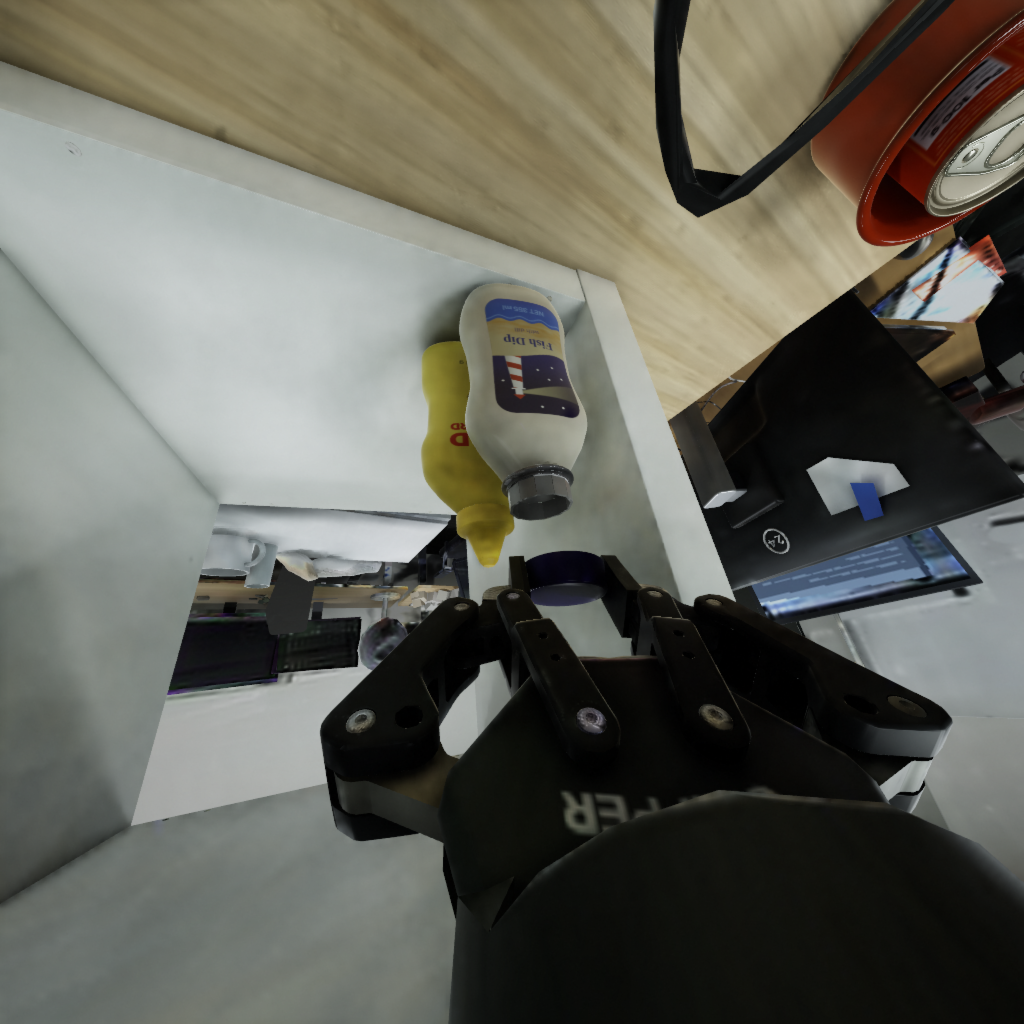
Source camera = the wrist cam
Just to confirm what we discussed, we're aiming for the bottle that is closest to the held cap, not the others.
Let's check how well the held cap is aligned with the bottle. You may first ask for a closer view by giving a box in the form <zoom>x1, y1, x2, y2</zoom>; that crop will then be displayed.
<zoom>440, 480, 600, 640</zoom>
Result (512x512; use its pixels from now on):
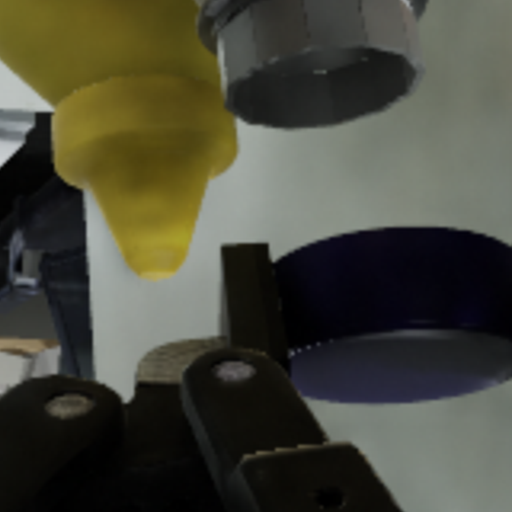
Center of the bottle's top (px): (323, 90)
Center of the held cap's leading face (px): (390, 279)
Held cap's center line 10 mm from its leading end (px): (396, 342)
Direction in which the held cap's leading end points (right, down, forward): [-0.02, -0.86, 0.51]
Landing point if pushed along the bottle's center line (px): (354, 78)
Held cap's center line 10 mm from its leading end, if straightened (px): (401, 344)
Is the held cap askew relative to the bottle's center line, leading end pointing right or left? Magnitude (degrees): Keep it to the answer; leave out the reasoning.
Right, 4 deg
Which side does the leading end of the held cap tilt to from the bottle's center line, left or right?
Right
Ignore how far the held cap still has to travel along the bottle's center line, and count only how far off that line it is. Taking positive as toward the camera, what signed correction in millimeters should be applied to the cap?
-2.7 mm
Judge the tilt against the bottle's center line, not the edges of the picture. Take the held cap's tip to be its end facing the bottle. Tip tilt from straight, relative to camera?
7° away from the camera.
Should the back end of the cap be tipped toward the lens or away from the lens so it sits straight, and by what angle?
Away from the lens, 7°
